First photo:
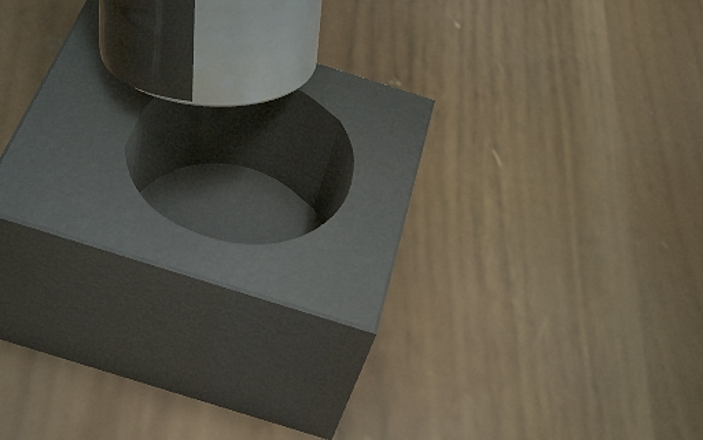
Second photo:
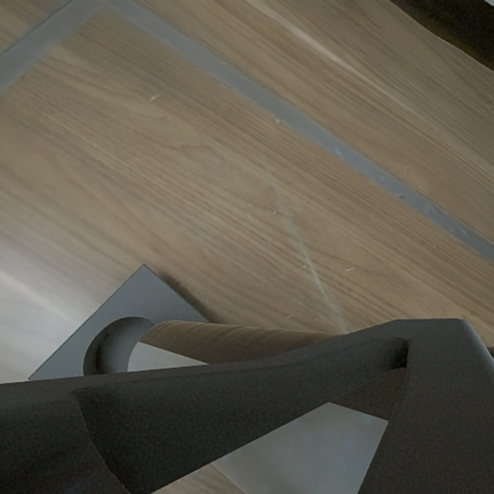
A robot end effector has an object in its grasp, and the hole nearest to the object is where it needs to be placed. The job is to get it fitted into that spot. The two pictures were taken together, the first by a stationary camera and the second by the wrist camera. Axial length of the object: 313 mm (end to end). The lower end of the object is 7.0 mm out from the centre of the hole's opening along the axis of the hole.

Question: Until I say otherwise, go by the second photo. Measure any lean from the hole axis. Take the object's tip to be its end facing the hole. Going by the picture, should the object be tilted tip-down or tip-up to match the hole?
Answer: tip-down

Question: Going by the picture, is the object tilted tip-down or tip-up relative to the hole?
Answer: tip-up

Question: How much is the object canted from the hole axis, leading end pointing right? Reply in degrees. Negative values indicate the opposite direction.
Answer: -19

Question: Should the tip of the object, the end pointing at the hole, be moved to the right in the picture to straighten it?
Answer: Yes

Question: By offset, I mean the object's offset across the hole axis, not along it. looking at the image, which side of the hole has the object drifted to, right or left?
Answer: right
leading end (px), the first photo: (209,58)
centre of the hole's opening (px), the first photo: (243,153)
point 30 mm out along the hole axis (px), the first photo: (264,54)
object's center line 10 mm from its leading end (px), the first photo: (211,16)
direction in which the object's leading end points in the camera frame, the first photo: [-0.09, 0.82, 0.56]
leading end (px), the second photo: (169,363)
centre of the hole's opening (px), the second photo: (129,362)
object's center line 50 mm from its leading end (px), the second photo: (210,379)
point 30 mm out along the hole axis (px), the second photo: (123,368)
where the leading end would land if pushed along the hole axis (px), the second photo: (169,361)
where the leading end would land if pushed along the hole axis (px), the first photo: (205,80)

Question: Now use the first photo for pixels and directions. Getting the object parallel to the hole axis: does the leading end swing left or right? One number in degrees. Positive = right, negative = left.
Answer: -7

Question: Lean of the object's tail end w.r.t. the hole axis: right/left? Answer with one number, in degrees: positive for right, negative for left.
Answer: -7

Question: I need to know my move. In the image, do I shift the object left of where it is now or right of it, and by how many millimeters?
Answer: Right of it, 10.8 mm

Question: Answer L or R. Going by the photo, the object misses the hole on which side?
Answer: L
